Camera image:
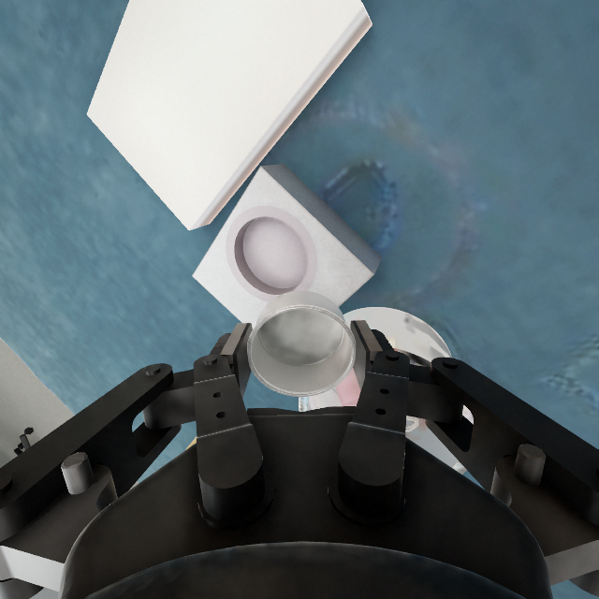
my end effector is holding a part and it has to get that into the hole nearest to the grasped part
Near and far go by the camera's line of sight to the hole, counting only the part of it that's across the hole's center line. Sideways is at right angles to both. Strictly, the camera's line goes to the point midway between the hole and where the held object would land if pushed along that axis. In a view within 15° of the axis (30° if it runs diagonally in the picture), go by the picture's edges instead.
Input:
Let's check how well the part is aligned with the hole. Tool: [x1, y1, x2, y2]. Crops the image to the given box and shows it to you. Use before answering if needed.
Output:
[160, 170, 500, 510]
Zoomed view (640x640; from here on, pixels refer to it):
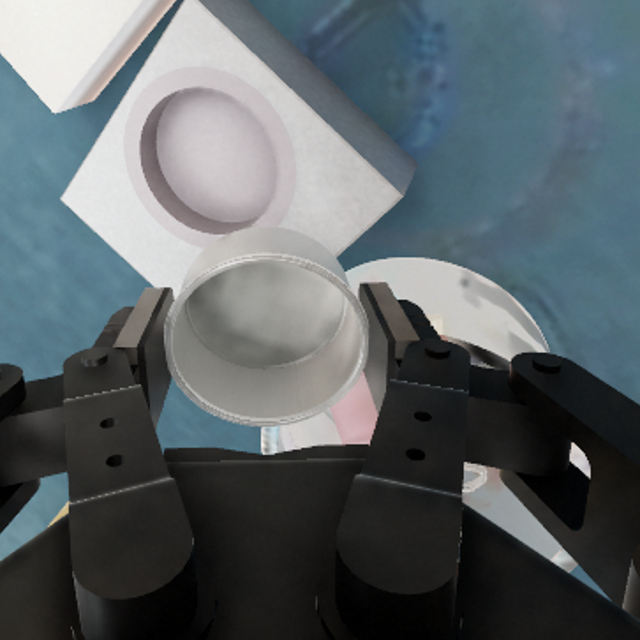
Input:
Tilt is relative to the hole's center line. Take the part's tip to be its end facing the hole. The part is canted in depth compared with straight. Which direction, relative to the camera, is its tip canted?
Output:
Away from the camera
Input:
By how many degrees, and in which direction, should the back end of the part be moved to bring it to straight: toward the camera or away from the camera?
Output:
15°, away from the camera
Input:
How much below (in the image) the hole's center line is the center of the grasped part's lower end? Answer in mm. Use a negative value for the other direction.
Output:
42
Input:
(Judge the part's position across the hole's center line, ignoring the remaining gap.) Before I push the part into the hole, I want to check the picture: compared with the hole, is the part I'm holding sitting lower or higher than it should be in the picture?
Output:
lower
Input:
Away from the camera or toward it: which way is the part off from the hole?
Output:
toward
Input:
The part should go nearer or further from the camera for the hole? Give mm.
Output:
Further, 4 mm.
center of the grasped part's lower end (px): (265, 301)
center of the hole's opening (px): (205, 164)
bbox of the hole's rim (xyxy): [139, 87, 277, 234]
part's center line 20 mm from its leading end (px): (266, 343)
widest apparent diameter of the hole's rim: 154 px
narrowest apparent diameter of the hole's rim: 130 px
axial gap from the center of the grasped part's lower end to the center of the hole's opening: 34 mm
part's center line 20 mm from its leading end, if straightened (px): (237, 341)
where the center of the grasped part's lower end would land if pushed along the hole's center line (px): (302, 250)
